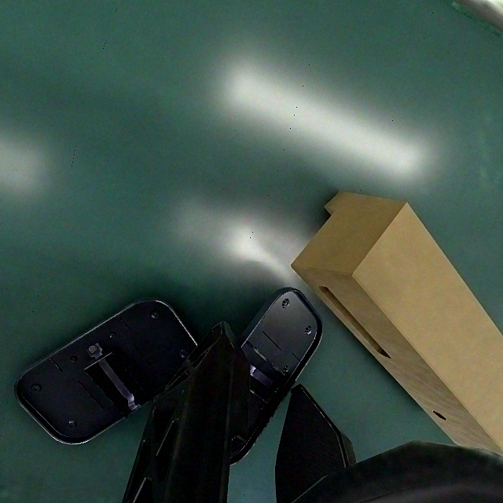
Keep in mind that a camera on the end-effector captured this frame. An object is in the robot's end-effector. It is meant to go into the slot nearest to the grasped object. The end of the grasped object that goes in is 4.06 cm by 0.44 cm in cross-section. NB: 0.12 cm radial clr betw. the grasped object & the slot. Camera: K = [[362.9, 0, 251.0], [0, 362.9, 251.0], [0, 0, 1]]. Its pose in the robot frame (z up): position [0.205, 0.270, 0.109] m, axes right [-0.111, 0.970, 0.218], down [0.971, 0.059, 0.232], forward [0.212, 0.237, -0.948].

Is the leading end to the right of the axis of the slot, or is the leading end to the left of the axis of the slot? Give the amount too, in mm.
Left, 18.6 mm

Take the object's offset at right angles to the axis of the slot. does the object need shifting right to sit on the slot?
yes

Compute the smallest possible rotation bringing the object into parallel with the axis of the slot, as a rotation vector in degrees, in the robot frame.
[2, 1, -3]

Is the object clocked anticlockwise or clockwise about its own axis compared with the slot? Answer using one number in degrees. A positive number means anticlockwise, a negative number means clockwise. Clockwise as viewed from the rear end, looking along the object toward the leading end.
-20

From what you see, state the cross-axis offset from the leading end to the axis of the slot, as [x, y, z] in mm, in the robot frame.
[3.0, 10.8, 17.2]

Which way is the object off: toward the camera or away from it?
Away from the camera, 8.7 mm.

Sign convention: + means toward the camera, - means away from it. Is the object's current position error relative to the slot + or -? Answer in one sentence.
The error is -.

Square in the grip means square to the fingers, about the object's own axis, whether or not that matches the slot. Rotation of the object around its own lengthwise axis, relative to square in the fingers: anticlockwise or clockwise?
Clockwise

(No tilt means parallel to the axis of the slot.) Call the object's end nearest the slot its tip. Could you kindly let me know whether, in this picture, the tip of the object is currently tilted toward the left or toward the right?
The tip is tilted toward the left.
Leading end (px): (308, 303)
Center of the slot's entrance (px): (355, 323)
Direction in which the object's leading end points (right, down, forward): [0.59, -0.76, 0.27]
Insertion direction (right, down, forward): [0.64, -0.73, 0.25]
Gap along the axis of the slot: 2.8 mm
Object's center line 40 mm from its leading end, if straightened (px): (246, 383)
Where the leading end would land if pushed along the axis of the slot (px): (312, 298)
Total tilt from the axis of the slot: 3°
